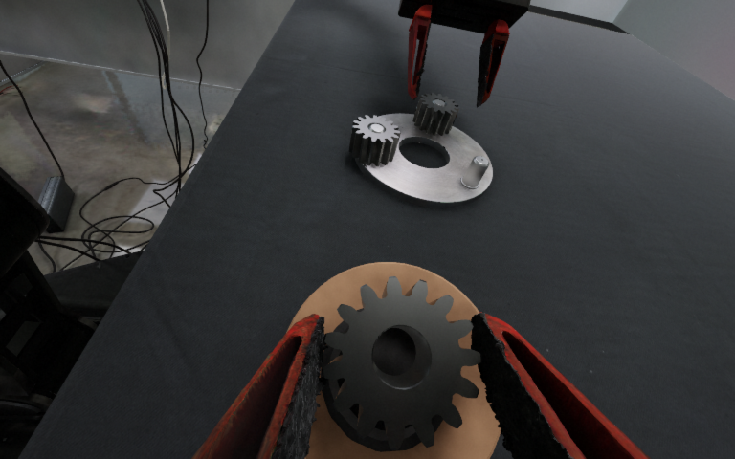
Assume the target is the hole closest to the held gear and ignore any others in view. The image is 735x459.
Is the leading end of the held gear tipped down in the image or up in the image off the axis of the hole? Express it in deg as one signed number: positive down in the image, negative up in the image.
-4
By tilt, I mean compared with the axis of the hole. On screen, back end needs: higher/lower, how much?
Higher, 4°
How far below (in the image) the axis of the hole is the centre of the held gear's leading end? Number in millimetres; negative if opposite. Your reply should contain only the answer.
-6.8
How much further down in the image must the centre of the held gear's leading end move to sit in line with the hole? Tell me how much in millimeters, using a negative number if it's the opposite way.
6.8
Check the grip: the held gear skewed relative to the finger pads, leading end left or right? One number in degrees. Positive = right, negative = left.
-1
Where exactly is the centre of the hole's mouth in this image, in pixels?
(385, 371)
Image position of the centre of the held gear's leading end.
(393, 350)
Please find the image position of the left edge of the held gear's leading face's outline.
(331, 351)
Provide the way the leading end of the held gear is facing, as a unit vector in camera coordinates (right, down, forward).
[0.00, 0.32, 0.95]
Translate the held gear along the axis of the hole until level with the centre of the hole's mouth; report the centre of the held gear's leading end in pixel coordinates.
(394, 351)
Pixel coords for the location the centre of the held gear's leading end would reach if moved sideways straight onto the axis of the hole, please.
(383, 372)
